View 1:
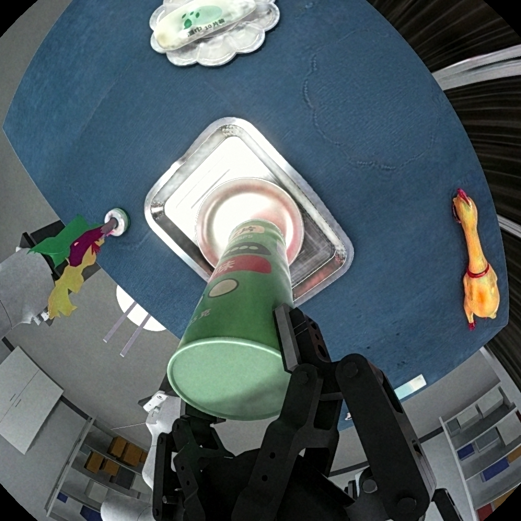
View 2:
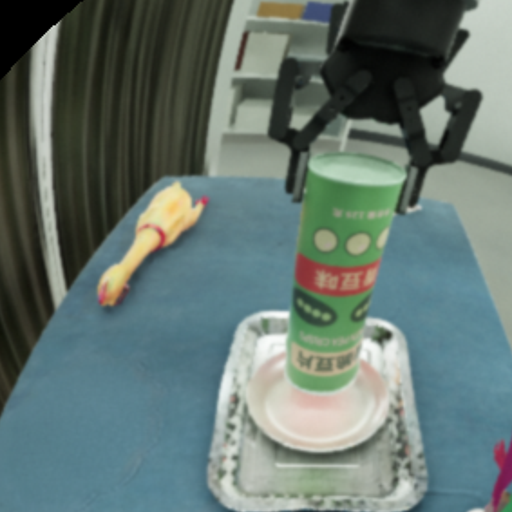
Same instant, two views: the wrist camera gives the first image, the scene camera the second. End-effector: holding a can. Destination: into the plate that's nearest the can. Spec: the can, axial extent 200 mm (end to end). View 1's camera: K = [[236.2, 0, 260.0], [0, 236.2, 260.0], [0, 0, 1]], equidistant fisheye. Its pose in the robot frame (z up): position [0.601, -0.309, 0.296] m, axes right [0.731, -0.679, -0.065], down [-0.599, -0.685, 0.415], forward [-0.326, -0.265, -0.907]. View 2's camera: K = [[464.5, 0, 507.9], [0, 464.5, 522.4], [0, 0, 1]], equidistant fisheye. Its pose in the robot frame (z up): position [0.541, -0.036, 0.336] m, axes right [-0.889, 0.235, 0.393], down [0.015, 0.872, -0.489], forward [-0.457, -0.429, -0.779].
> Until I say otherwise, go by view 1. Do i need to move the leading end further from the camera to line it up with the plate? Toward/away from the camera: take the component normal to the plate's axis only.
No

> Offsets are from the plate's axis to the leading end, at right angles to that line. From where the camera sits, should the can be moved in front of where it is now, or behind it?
in front

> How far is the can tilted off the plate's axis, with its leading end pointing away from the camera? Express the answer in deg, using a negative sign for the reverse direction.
1.0
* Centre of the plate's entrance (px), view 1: [248, 233]
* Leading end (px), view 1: [257, 246]
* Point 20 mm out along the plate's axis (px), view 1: [246, 238]
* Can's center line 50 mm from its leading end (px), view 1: [254, 263]
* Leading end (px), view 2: [320, 370]
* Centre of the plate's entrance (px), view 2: [318, 392]
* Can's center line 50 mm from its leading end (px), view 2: [326, 328]
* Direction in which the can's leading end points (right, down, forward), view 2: [-0.37, 0.49, 0.79]
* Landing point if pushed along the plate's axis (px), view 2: [319, 379]
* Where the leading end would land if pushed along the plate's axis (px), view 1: [257, 243]
